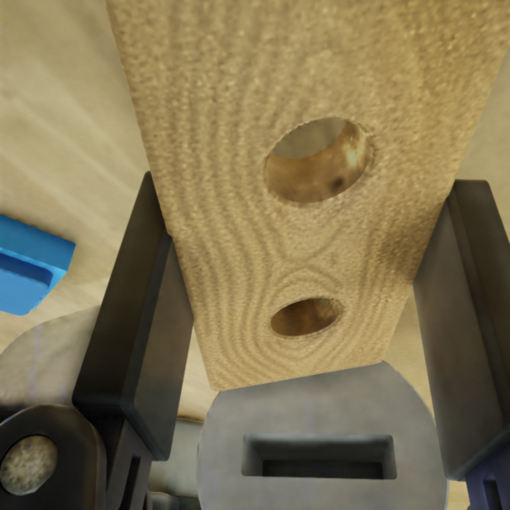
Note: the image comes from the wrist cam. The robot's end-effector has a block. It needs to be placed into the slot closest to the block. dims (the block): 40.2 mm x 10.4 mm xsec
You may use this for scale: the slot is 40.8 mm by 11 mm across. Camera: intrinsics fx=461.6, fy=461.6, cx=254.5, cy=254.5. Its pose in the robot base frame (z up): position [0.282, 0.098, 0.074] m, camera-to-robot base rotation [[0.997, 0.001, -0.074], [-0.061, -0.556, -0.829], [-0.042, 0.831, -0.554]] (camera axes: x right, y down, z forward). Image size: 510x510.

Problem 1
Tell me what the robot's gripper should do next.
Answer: Tilt the block's back end 7° left and 5° toward the bottom of the picture, pivoting on its leading end. Twist it 13° clockwise, as seen from its back end. Shift the block 2.9 mm right and 15.8 mm toward the bottom of the picture. Then push it straight in.

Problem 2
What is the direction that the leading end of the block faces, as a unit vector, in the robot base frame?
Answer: [-0.02, -1.00, 0.09]

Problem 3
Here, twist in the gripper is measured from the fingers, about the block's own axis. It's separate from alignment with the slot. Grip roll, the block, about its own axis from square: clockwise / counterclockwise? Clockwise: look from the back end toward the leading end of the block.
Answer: Counterclockwise

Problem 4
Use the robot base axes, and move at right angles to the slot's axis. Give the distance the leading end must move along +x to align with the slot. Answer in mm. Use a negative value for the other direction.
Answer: 3.6

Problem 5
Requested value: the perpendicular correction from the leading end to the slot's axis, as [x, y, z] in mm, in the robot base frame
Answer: [3.6, 0.3, 15.7]
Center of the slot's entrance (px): (316, 455)
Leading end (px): (293, 358)
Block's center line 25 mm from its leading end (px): (297, 300)
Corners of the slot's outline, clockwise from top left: (243, 433), (392, 434), (397, 479), (240, 475)
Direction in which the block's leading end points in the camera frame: [0.04, 0.63, 0.78]

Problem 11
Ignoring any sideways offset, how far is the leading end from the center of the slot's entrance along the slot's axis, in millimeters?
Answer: Hard to tell when looking along the axis: probably 20 to 34 mm. A side view would settle it.
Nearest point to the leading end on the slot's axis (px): (310, 427)
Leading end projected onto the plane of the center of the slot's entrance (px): (302, 397)
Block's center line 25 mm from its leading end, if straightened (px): (282, 310)
